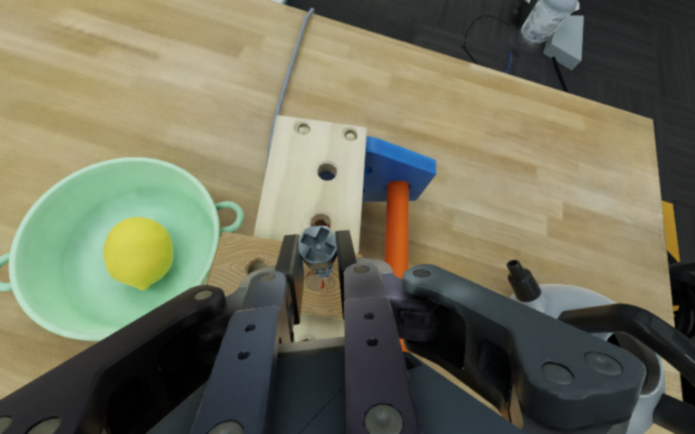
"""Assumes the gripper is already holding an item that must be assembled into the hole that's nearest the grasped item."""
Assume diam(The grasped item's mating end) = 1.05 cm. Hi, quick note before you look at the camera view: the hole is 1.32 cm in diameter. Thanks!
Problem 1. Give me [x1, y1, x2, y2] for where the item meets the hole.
[270, 230, 370, 330]
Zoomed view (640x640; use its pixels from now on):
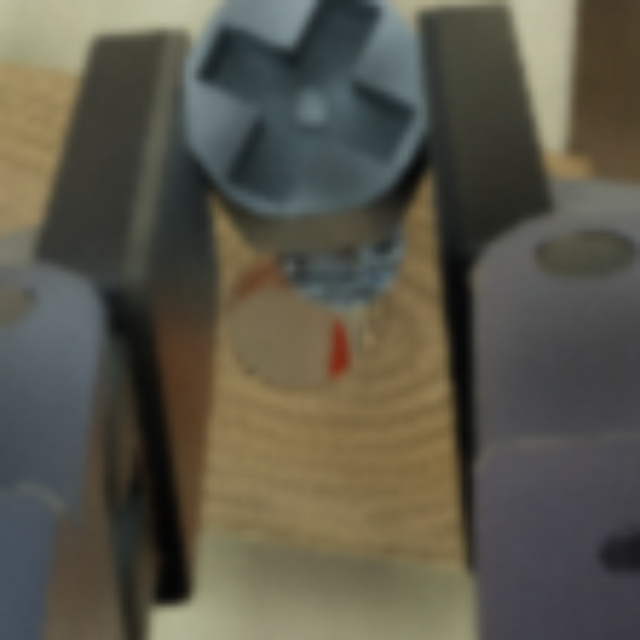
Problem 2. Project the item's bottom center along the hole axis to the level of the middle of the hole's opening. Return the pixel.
(340, 290)
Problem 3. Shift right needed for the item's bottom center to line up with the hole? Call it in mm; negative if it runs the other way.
-3.8
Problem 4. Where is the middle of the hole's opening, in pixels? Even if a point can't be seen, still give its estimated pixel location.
(298, 316)
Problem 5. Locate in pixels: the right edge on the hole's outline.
(369, 318)
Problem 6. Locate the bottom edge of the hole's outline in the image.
(296, 387)
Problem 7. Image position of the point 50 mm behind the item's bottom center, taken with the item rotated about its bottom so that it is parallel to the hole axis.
(383, 107)
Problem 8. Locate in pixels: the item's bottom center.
(345, 265)
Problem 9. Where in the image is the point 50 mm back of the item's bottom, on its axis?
(308, 102)
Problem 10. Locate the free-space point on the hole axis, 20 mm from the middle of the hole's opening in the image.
(305, 271)
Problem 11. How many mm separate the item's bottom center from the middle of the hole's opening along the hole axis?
Unclear from nearly end-on: probably 2 to 23 mm. A side view would settle it.
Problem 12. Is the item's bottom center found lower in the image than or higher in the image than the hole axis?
higher
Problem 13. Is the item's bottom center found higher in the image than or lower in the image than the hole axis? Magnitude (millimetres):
higher, 2.6 mm
